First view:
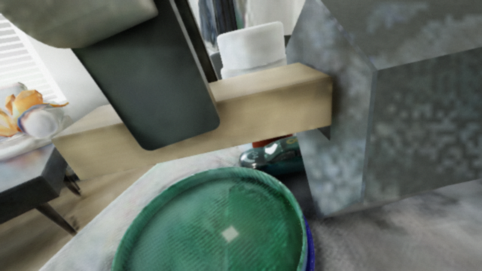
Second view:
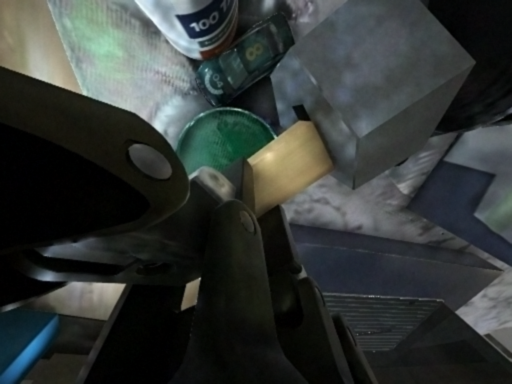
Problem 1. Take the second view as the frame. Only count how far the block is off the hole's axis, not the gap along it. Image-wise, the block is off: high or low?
Low
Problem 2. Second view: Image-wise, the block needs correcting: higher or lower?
Higher
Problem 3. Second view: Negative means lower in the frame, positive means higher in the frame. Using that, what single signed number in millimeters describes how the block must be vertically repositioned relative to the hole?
+7.8 mm
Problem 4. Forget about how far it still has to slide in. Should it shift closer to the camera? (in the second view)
No
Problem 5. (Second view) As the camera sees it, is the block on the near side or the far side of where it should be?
the near side
